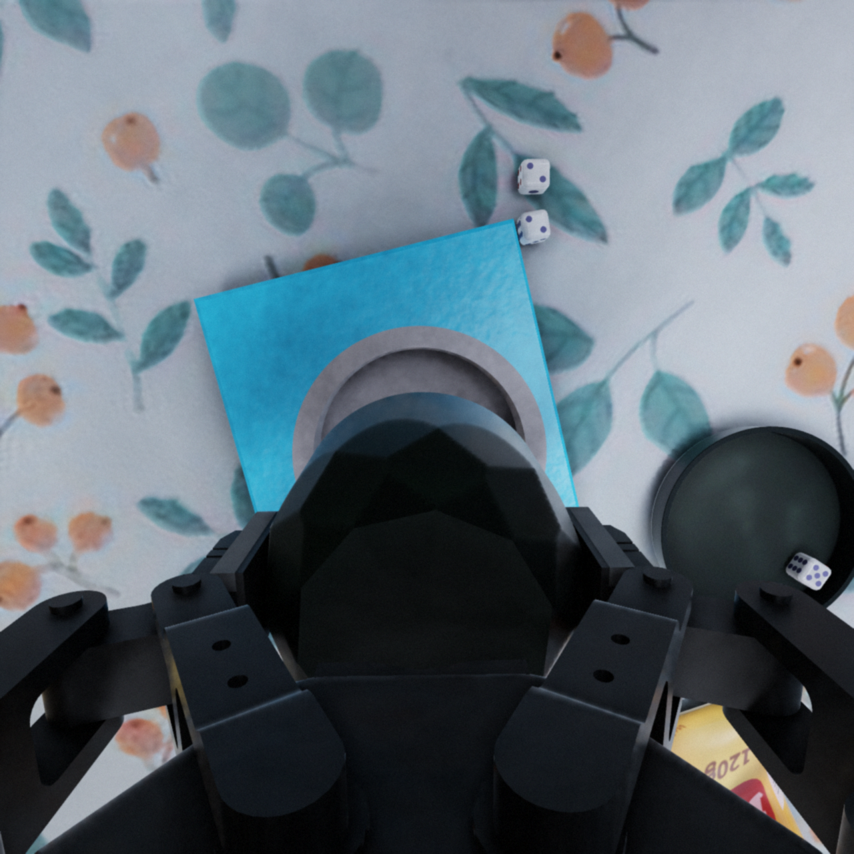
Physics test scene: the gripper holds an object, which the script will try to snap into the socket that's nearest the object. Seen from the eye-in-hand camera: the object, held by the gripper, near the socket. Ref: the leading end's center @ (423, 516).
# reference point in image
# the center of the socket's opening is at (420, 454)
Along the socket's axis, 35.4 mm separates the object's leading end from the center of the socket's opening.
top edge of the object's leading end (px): (423, 392)
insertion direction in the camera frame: [-0.02, -0.10, 0.99]
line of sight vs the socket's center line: 8 degrees
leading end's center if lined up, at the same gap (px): (421, 471)
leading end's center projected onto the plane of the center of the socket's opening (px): (421, 492)
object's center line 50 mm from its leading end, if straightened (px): (427, 574)
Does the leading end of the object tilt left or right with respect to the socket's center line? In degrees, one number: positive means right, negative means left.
1
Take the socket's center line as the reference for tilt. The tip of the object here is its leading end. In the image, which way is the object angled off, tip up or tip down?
Tip up
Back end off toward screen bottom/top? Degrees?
Toward screen bottom, 5°
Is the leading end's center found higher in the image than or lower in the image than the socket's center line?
lower
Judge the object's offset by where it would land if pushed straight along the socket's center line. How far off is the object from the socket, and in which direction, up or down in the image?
14 mm down
